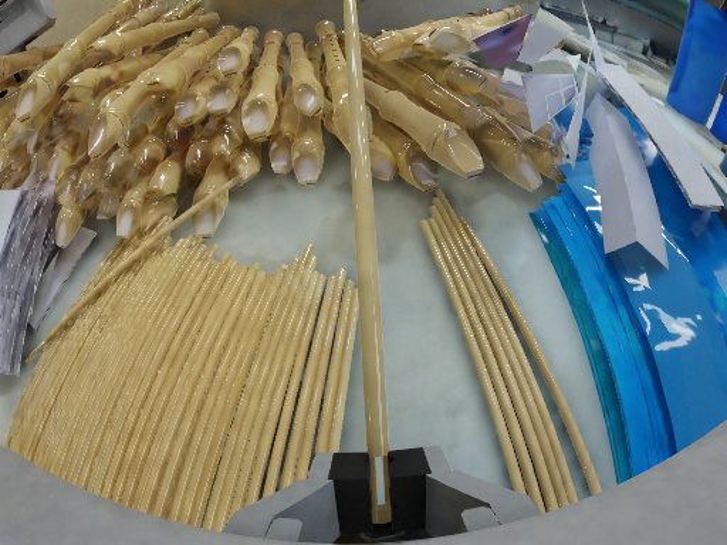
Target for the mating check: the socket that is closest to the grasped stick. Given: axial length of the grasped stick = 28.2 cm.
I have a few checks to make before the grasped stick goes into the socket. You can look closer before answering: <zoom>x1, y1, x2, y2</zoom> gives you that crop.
<zoom>310, 395, 460, 545</zoom>
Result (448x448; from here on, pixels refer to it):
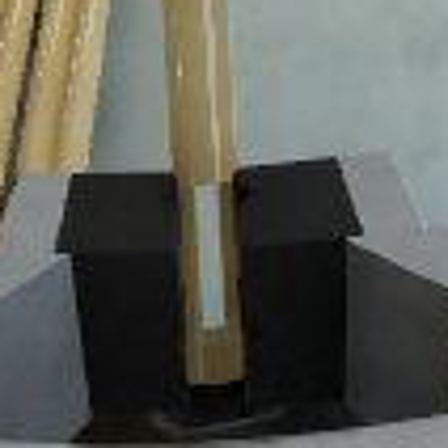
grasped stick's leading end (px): (216, 375)
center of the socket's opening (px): (219, 396)
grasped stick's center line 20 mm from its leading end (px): (206, 194)
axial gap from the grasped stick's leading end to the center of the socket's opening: 4.1 mm
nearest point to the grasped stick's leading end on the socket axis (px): (213, 365)
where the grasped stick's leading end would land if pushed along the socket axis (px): (221, 406)
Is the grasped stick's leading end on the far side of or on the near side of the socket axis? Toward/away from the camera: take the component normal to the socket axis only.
near side
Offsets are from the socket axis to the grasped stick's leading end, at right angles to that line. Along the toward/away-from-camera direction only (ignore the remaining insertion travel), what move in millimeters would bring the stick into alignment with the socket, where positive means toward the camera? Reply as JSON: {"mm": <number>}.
{"mm": -1.9}
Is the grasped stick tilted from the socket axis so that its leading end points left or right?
left
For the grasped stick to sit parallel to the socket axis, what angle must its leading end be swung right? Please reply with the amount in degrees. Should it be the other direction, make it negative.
5
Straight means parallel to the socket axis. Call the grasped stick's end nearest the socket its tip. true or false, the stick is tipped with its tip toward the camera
true
